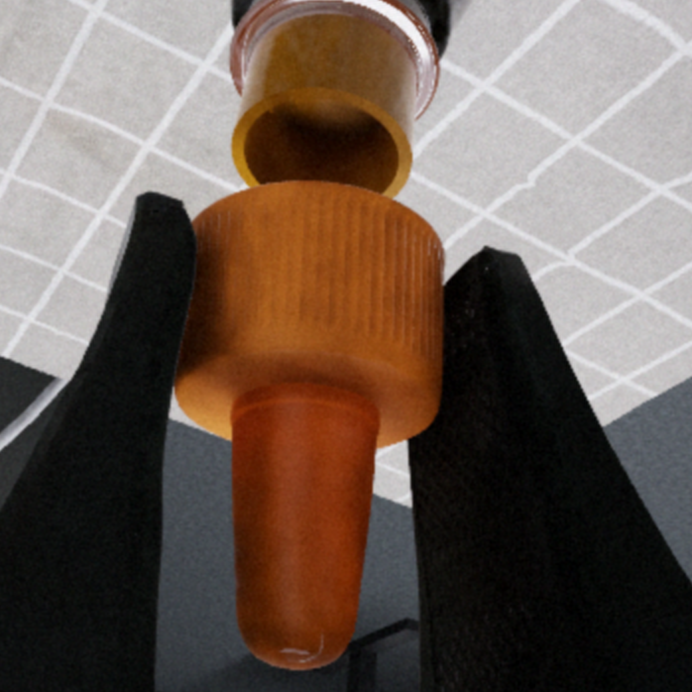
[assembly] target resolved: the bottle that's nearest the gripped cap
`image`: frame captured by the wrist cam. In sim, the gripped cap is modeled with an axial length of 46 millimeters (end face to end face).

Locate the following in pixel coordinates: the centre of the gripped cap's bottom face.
(312, 257)
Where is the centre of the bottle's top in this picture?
(320, 158)
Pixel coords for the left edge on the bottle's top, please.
(229, 144)
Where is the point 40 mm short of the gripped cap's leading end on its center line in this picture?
(294, 601)
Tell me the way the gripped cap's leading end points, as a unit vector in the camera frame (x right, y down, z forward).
[0.06, -0.84, 0.54]
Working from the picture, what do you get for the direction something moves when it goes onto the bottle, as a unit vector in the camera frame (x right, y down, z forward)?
[0.13, -0.76, 0.64]
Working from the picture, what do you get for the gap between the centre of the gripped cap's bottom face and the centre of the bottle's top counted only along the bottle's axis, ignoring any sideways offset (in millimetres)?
21 mm
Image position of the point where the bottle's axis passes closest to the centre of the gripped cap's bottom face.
(302, 273)
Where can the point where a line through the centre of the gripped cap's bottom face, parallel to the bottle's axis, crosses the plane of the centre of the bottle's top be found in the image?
(329, 140)
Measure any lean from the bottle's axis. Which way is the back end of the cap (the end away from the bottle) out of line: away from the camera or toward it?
Away from the camera
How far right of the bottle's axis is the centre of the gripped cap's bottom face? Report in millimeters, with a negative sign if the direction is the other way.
1
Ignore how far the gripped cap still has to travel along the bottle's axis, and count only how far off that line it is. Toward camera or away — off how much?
4 mm toward the camera.
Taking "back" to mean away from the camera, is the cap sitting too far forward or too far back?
too far forward
